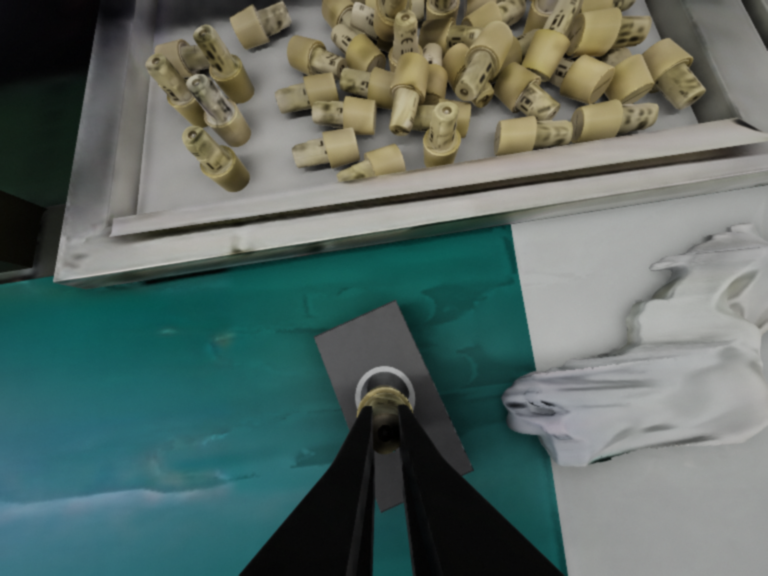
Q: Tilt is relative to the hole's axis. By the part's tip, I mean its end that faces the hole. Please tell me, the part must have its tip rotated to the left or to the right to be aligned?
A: To the right.
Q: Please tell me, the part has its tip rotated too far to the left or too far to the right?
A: Too far to the left.
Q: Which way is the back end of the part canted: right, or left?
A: It's canted right.
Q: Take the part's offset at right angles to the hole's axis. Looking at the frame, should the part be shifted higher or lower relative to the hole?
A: Higher
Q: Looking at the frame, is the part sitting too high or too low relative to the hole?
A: Too low
